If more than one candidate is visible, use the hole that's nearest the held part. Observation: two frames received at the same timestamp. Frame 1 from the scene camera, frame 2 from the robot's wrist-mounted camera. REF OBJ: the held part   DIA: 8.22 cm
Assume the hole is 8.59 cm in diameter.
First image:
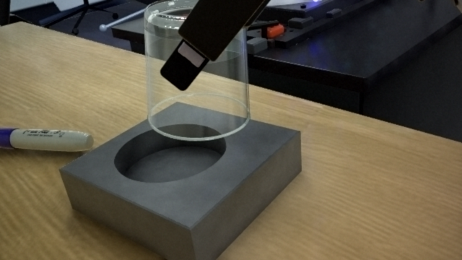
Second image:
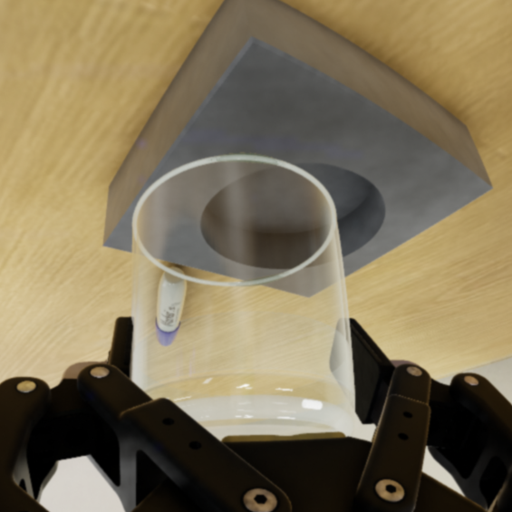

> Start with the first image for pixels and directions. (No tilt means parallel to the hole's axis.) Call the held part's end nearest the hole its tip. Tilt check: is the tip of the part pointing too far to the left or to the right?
left
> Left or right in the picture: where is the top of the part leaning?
Right
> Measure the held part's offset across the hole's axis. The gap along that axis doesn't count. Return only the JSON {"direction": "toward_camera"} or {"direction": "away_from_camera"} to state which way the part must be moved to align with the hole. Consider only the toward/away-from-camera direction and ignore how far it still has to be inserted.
{"direction": "toward_camera"}
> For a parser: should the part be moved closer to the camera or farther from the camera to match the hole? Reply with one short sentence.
It should be moved closer to the camera.
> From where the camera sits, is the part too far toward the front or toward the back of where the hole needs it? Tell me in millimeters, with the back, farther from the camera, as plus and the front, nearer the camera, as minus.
+22.0 mm
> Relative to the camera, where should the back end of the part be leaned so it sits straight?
Away from the camera
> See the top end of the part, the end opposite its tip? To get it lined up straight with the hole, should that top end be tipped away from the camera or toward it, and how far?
Away from the camera, 1.5 degrees.
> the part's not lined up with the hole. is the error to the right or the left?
to the right
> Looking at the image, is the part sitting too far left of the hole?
No
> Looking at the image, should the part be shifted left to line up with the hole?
Yes
